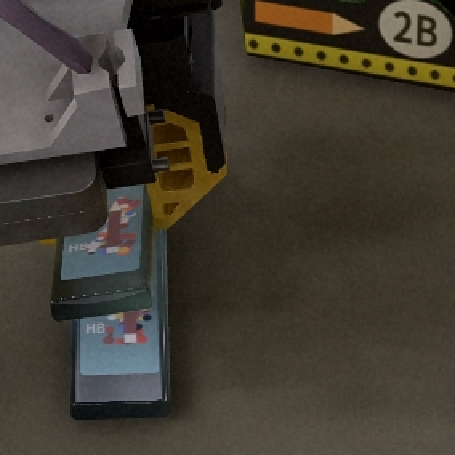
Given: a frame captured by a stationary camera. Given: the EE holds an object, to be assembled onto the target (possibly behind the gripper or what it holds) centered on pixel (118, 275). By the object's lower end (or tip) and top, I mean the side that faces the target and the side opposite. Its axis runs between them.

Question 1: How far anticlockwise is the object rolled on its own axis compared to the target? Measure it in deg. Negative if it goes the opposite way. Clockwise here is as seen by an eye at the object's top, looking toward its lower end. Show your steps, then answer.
Across its lower end, its midline runs from [61, 238] to [157, 224]
Matched to the target, that would run from [61, 238] to [157, 224]
So it's rolled about 0°
=> 0
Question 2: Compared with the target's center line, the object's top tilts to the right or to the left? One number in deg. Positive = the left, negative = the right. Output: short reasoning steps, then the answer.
Lower end at [109, 231]
10 mm back along its center line: [103, 203]
If it were straight, that would be at [108, 208]
The difference has a component of 4.3 px to the left
At about 3.19 px/mm, that's 4.3 / 3.19 = 1.3 mm
Its top leans asin(1.3 / 10) = 7° that way, so its lower end points to the right
=> 7
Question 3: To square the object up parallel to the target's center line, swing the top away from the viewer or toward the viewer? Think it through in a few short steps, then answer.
If it were straight, the object would be seen about 47° from end-on
It's seen about 63° from end-on
Its top leans 63 - 47 = 16° away from the viewer, so its lower end points toward the viewer
=> Toward
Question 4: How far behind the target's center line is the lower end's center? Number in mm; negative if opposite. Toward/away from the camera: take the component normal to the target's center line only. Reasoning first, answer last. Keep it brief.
Lower end at [109, 231], target at [118, 275]
Gap along the axis ≈ 16.2 mm
Pushed straight on, it lands at [111, 268]
Its miss has a component of 6.7 px away from the viewer
Scale that way ≈ 2.16 px/mm
Offset = 6.7 / 2.16 = 3.1 mm
=> 3.1
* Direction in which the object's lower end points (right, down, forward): [0.12, 0.87, 0.47]
